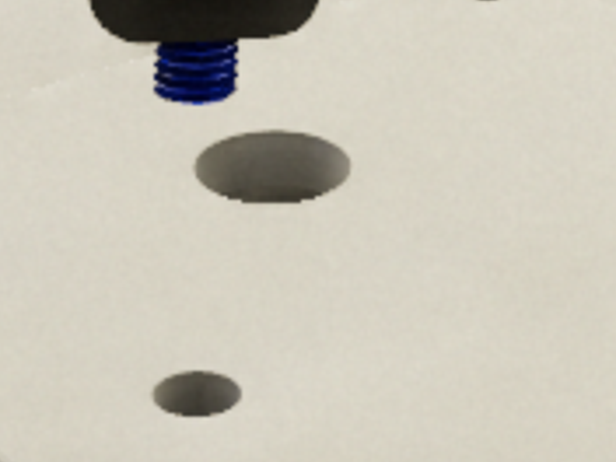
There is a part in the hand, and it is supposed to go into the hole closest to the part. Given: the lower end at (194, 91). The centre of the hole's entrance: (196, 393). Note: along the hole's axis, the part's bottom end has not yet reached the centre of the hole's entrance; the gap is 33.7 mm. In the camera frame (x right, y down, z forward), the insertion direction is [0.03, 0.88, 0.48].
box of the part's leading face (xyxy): [152, 76, 237, 105]
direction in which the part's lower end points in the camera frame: [-0.04, 0.93, 0.37]
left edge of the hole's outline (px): (152, 394)
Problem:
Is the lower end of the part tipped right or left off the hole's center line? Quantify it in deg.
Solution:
left, 4 degrees
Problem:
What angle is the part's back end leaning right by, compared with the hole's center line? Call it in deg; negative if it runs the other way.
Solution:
4
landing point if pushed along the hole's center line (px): (201, 388)
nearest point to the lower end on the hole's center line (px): (190, 95)
